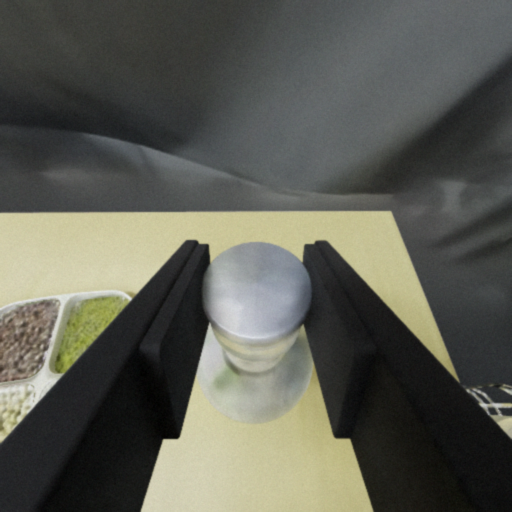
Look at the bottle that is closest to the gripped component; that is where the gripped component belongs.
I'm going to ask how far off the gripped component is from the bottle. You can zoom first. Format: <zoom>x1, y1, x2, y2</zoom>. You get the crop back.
<zoom>180, 260, 340, 420</zoom>
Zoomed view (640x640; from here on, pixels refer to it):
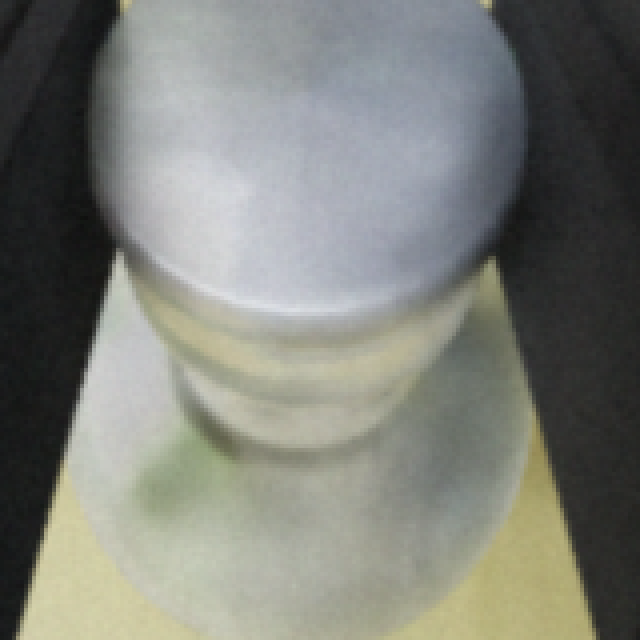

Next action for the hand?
Swing the gripped component's tail end 4° to the near side, pivoting on its lower end. Then push it straight on.

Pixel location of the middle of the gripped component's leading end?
(304, 226)

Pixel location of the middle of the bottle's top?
(306, 246)

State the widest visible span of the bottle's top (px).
318 px

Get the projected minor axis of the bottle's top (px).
312 px

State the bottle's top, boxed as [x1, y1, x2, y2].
[146, 102, 461, 417]

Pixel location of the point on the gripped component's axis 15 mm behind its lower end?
(306, 144)

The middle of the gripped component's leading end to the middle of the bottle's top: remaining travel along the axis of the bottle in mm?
4.5 mm

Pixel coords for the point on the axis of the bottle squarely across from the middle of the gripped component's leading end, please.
(307, 230)

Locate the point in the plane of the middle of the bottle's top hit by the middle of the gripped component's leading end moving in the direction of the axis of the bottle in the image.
(303, 242)

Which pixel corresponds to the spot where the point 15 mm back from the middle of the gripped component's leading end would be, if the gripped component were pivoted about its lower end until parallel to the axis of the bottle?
(308, 159)
